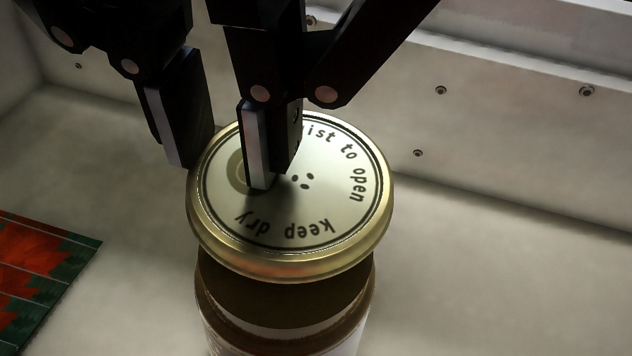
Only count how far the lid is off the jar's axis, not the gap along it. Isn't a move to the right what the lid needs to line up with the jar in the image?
No

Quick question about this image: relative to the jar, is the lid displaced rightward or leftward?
It's displaced rightward.

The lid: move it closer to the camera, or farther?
Closer
